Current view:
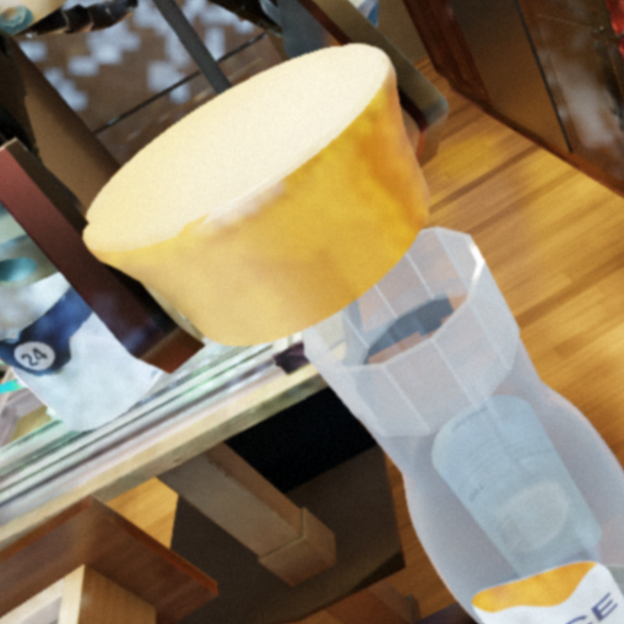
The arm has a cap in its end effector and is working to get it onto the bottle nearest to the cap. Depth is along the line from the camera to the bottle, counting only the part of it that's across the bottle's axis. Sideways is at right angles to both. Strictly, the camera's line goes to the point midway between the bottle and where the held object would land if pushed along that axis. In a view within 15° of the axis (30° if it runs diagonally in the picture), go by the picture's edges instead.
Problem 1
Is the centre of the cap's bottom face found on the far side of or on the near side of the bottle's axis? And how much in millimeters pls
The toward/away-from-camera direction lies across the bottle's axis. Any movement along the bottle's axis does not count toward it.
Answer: Near side, 8 mm

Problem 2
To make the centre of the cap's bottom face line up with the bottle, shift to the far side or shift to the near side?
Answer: Far side

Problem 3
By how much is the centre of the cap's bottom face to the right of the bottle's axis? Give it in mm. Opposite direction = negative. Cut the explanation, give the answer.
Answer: -7

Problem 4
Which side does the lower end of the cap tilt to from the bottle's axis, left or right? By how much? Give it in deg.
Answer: 0 degrees

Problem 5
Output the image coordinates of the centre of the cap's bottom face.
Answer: (312, 246)

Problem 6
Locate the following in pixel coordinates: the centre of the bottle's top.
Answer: (389, 292)

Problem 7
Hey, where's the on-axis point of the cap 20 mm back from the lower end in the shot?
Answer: (244, 151)

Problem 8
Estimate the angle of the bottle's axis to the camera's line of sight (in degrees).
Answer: 57 degrees

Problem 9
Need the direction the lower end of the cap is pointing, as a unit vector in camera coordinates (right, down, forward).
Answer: [0.41, 0.73, 0.55]

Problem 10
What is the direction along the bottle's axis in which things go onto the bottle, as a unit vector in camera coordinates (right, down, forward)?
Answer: [0.41, 0.73, 0.55]

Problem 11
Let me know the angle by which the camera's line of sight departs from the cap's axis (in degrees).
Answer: 64 degrees

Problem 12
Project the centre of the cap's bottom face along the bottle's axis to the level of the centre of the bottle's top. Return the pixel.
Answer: (372, 331)
